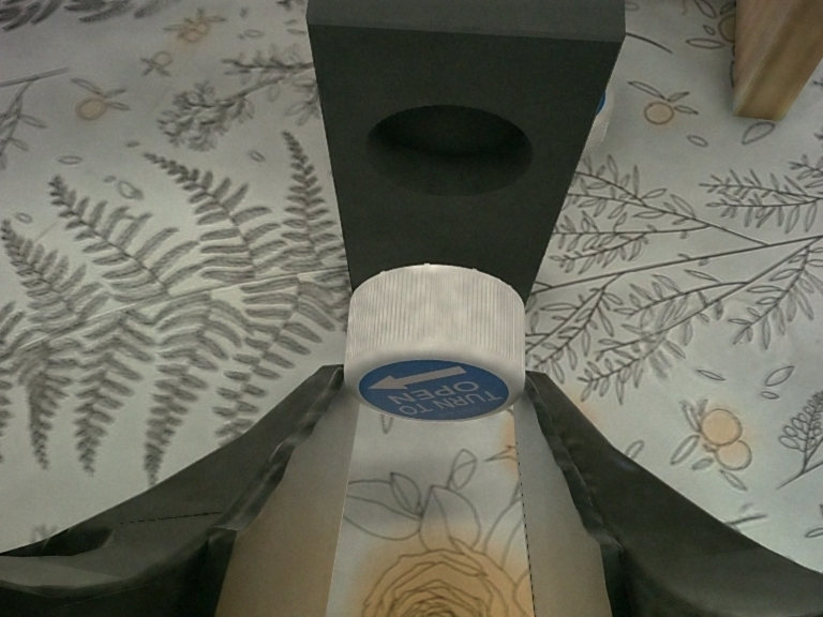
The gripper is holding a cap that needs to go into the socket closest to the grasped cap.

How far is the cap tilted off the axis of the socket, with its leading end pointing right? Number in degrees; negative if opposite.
-1.1

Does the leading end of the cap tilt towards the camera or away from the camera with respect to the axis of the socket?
Away

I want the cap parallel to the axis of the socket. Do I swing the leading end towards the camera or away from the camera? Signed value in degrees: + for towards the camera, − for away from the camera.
8.2

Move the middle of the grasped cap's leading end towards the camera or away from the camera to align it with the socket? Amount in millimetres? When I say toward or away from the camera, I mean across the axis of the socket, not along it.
0 mm
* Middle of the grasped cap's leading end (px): (436, 309)
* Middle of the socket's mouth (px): (448, 155)
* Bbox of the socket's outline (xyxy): [364, 105, 532, 196]
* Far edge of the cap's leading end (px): (434, 348)
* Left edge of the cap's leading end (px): (350, 305)
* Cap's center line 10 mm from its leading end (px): (434, 361)
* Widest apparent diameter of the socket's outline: 168 px
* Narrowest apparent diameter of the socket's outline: 91 px
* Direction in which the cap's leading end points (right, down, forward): [0.05, -0.87, 0.49]
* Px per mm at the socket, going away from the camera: 2.9
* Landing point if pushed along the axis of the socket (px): (446, 154)
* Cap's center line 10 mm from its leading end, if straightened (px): (433, 365)
